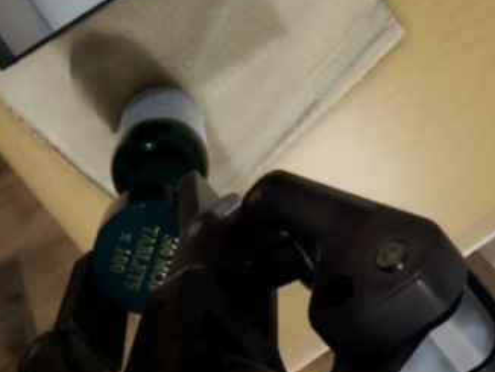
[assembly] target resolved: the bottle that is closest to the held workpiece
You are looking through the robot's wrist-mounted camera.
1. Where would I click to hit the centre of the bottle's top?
[159, 188]
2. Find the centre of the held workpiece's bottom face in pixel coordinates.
[157, 238]
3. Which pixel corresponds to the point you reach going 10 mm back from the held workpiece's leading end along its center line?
[155, 254]
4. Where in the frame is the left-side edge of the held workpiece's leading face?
[97, 237]
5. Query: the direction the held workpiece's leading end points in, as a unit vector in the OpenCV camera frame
[-0.05, -0.17, 0.98]
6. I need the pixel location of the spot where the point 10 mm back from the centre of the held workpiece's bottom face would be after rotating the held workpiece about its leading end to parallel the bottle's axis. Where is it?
[156, 254]
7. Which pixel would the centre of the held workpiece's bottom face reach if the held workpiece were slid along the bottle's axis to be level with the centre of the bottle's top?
[159, 171]
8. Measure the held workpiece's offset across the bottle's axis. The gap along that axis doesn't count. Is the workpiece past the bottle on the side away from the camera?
No
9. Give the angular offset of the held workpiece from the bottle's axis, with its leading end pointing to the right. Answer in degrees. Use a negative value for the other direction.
+1
